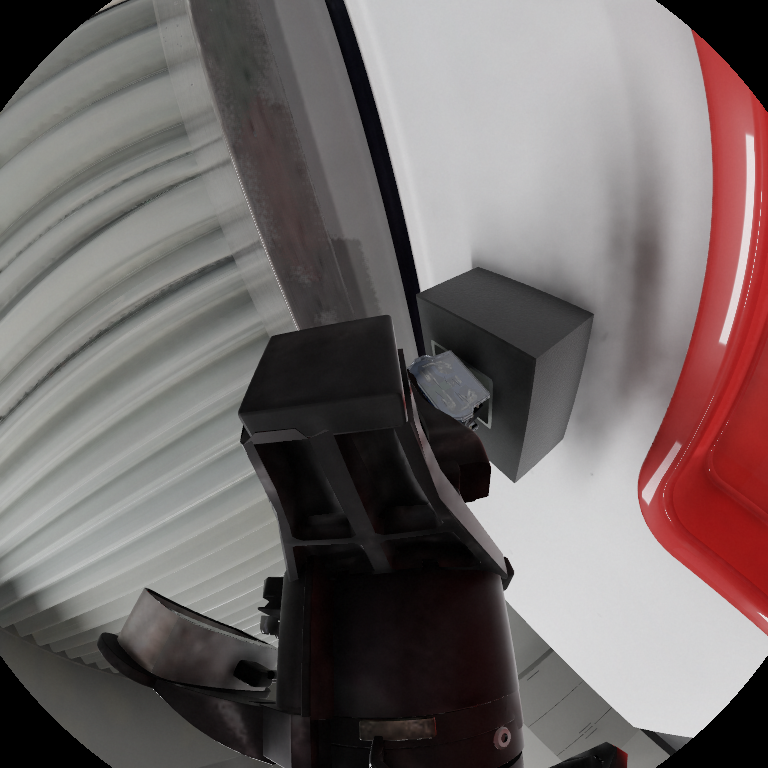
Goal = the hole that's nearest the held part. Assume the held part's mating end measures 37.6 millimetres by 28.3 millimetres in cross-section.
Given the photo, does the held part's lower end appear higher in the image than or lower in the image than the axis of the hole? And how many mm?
3.7 mm lower

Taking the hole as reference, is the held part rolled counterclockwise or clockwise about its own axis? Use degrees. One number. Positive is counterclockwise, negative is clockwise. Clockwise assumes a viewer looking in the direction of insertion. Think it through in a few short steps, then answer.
Across its leading end, its midline runs from (447, 369) to (484, 413)
Matched to the hole, that would run from (447, 374) to (485, 408)
So it's rolled about 13° clockwise
Final answer: -13

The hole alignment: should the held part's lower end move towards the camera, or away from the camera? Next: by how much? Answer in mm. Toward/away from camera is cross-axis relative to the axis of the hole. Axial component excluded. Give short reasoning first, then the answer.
Leading end at (465, 390), hole at (461, 383)
Gap along the axis ≈ 3.9 mm
Pushed straight in, it lands at (471, 386)
Its miss has a component of 7.3 px towards the camera
Scale that way ≈ 0.96 px/mm
Offset = 7.3 / 0.96 = 7.6 mm
Final answer: 7.6 mm away

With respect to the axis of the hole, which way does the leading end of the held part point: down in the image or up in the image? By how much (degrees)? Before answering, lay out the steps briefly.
Leading end at (465, 390)
10 mm back along its center line: (448, 398)
If it were straight, that would be at (449, 400)
The difference has a component of 2.2 px up in the image
At about 2.16 px/mm, that's 2.2 / 2.16 = 1.0 mm
Its rear end leans asin(1.0 / 10) = 6° that way, so its leading end points down in the image
Final answer: 6° down
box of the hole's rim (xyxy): [433, 343, 489, 425]
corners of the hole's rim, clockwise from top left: (433, 343), (489, 380), (488, 425), (439, 386)
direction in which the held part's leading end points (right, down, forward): [0.88, -0.39, 0.26]
